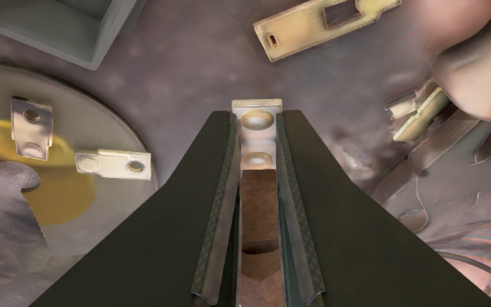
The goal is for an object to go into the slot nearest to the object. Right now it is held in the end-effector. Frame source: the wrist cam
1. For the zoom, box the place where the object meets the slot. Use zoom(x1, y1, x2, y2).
zoom(140, 20, 400, 280)
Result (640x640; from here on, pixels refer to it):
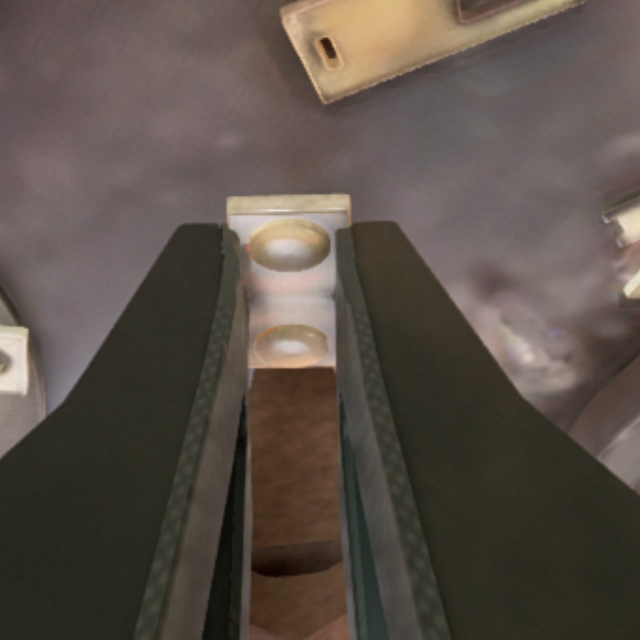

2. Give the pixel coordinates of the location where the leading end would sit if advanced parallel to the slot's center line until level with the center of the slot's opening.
[333, 524]

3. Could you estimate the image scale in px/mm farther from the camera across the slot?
7.9

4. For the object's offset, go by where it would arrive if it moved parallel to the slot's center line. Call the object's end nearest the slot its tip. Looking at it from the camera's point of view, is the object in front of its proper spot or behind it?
behind

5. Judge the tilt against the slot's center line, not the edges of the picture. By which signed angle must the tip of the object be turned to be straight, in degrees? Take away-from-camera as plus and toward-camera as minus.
-13°

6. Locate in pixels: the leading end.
[292, 365]

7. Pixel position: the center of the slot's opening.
[296, 559]

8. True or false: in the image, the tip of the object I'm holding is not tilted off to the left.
False

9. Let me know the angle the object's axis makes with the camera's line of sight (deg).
32 deg

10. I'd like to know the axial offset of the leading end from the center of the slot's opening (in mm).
25 mm
